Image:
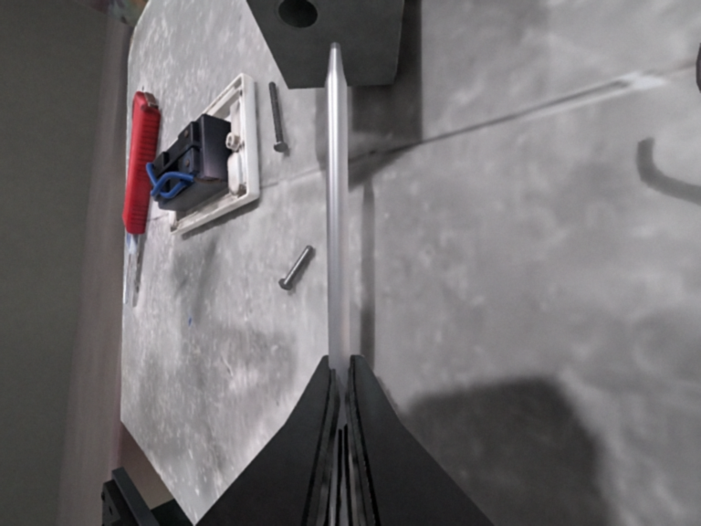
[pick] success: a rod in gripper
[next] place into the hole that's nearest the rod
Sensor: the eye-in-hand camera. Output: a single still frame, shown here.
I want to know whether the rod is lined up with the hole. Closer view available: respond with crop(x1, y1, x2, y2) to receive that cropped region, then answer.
crop(230, 0, 420, 190)
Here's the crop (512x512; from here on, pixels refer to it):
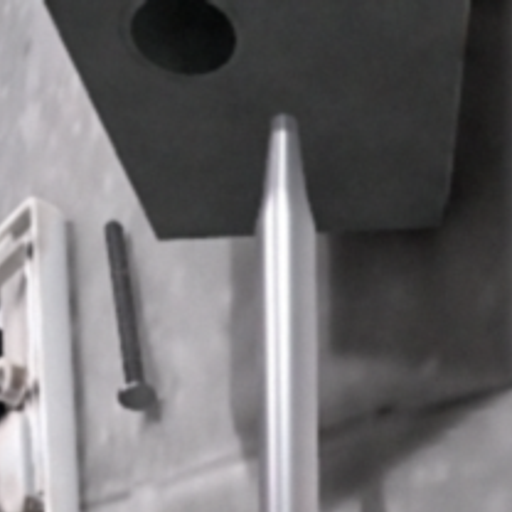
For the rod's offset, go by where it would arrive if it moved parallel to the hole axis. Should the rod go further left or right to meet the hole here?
left
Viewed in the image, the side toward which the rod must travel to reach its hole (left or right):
Left
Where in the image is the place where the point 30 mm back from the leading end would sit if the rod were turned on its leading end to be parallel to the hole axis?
(285, 434)
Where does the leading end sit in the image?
(283, 121)
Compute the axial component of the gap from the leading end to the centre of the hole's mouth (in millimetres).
7.5 mm
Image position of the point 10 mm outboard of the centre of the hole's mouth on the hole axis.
(184, 141)
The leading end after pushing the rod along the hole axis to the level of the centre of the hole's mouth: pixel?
(283, 44)
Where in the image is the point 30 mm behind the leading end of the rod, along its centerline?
(288, 441)
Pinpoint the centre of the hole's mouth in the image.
(183, 36)
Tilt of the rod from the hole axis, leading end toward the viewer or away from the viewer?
toward
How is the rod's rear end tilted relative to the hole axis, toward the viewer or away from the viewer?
away
